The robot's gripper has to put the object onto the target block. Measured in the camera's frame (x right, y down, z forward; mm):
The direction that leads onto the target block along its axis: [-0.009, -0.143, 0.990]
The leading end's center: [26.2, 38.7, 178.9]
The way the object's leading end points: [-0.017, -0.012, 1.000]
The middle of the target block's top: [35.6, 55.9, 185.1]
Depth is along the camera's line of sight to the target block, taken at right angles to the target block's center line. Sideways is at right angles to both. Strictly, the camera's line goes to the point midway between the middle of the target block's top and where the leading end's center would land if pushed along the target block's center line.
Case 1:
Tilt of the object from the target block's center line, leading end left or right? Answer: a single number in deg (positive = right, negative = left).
-3

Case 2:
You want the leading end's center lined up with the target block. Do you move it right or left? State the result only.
Right

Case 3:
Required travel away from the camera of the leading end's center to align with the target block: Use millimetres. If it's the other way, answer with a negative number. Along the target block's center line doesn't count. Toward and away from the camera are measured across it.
20.1

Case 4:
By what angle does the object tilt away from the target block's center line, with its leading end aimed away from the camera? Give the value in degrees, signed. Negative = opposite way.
7
